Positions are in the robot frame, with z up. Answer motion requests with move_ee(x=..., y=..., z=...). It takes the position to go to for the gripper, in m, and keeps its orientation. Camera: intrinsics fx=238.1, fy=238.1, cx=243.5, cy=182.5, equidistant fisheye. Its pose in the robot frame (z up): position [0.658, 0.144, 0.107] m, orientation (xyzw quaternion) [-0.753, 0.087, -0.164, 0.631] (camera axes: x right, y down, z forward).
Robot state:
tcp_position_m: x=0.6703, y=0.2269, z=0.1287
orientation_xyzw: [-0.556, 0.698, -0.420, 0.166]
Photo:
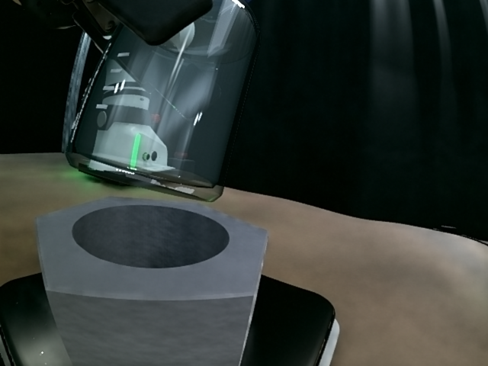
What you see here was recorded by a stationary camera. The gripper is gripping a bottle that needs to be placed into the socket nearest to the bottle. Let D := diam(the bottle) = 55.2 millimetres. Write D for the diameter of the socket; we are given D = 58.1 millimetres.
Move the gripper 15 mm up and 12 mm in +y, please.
move_ee(x=0.6703, y=0.2389, z=0.1437)
